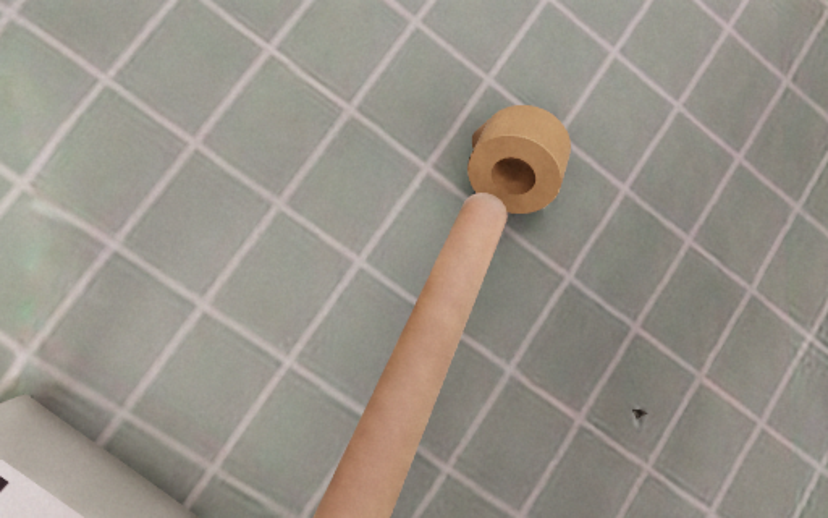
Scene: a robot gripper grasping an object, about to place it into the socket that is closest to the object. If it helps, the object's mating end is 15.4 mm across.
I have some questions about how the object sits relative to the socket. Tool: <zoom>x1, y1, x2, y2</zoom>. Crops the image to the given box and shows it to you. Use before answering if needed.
<zoom>380, 100, 620, 340</zoom>
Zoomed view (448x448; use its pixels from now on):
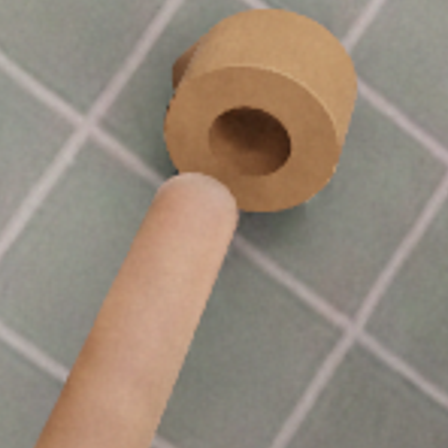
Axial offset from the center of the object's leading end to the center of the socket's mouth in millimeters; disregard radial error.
20.5 mm
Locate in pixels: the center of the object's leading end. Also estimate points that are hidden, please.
(200,198)
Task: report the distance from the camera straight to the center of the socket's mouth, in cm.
21.1 cm
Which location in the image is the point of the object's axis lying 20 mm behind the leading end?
(169,271)
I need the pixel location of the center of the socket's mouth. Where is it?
(249,142)
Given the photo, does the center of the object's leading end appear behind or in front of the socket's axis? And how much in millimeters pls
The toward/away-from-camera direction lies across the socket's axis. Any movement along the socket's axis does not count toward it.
in front, 0.4 mm
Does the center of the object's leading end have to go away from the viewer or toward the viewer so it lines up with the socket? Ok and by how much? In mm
away, 0.4 mm
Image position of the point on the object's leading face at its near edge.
(211,171)
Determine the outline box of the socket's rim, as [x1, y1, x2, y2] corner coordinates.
[207, 107, 291, 176]
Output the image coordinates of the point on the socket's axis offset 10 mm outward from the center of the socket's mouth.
(237,173)
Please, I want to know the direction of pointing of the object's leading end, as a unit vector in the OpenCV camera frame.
[0.35, -0.68, 0.65]
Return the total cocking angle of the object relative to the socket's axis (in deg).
1°
